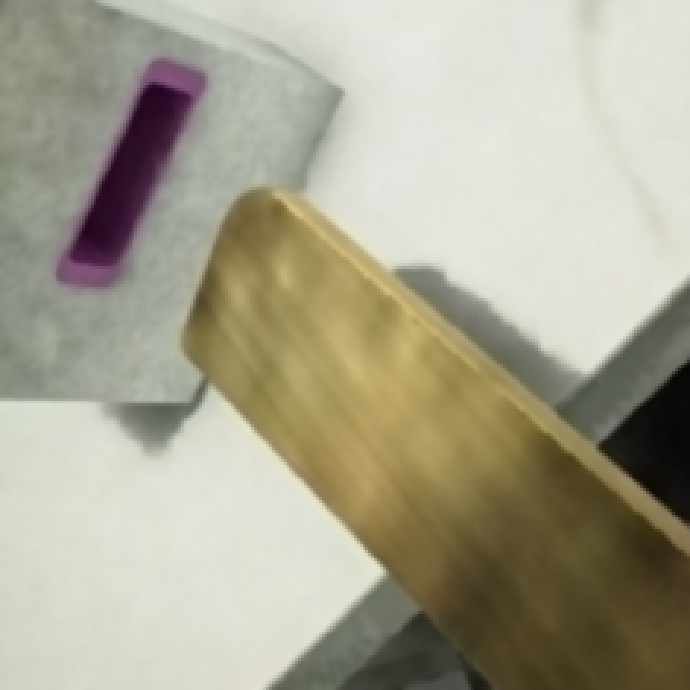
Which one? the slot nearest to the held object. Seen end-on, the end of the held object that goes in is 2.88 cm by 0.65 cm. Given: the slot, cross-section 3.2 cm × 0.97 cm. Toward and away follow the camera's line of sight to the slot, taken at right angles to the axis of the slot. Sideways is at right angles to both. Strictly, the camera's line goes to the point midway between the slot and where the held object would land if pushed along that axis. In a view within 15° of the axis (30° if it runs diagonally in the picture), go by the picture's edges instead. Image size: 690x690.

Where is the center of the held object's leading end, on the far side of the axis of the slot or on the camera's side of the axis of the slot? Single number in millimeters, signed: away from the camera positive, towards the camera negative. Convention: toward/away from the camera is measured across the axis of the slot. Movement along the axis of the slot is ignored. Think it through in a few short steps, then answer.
Leading end at (224, 256), slot at (130, 178)
Gap along the axis ≈ 27.1 mm
Pushed straight in, it lands at (121, 171)
Its miss has a component of 11.5 px towards the camera
Scale that way ≈ 4.77 px/mm
Offset = 11.5 / 4.77 = 2.4 mm
Answer: -2.4

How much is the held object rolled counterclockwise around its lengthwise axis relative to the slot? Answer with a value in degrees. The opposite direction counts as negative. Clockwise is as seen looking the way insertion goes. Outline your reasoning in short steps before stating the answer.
Across its leading end, its midline runs from (199, 316) to (251, 194)
Matched to the slot, that would run from (197, 316) to (253, 195)
So it's rolled about 2° counterclockwise
Answer: 2

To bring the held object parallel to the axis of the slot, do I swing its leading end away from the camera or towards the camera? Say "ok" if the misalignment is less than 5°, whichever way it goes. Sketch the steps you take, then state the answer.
If it were straight, the held object would be seen about 50° from end-on
It's seen about 35° from end-on
Its rear end leans 50 - 35 = 15° towards the camera, so its leading end points away from the camera
Answer: towards

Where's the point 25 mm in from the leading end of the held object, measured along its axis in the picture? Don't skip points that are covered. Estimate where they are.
(303, 336)

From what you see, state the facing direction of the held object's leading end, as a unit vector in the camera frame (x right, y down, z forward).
[-0.55, -0.47, 0.69]
